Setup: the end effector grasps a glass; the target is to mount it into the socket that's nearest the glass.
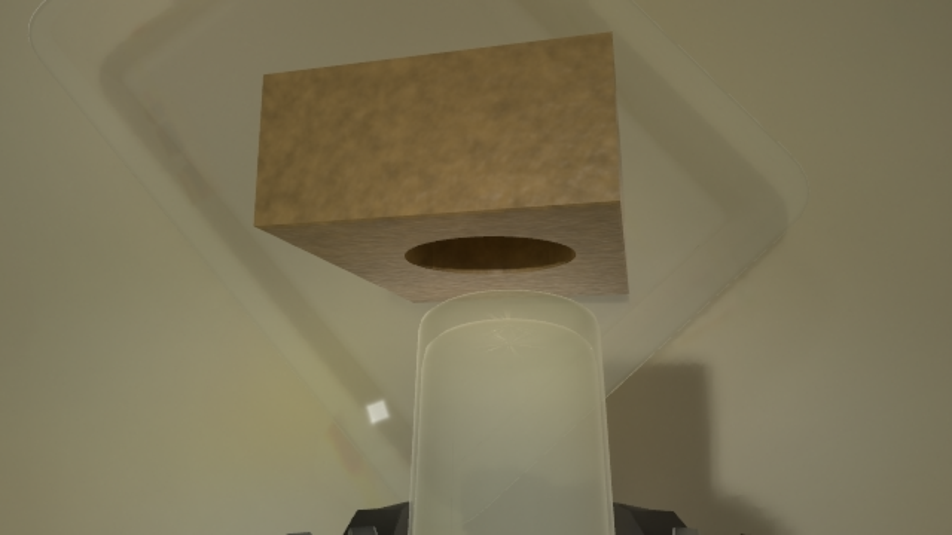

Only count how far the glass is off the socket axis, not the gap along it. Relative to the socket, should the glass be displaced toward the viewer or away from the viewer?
Away from the viewer
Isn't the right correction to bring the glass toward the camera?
No
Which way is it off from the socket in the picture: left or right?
Right
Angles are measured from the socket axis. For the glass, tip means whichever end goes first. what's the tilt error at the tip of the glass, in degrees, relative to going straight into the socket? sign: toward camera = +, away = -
-14.3°
